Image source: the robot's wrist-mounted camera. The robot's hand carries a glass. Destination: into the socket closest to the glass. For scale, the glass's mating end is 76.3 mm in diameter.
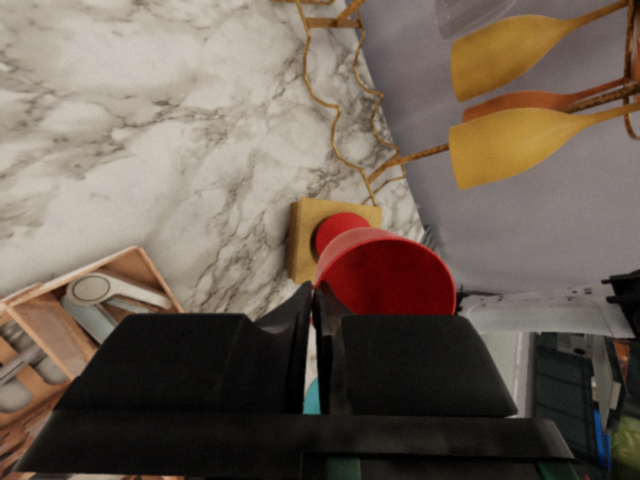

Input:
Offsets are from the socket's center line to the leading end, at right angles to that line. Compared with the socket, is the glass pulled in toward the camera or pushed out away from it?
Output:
Pushed out
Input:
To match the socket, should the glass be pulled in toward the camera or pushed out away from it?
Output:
Pulled in
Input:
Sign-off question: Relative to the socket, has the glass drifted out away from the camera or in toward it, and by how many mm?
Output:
Out away from the camera, 3.9 mm
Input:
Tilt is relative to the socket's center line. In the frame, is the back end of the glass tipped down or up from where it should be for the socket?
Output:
down
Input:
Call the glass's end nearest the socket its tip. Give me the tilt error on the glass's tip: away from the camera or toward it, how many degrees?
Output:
Away from the camera, 11°
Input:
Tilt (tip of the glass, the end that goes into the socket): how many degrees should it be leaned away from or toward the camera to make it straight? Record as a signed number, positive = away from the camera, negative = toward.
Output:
-11°
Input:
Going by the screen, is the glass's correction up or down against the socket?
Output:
The correction is down on the screen.
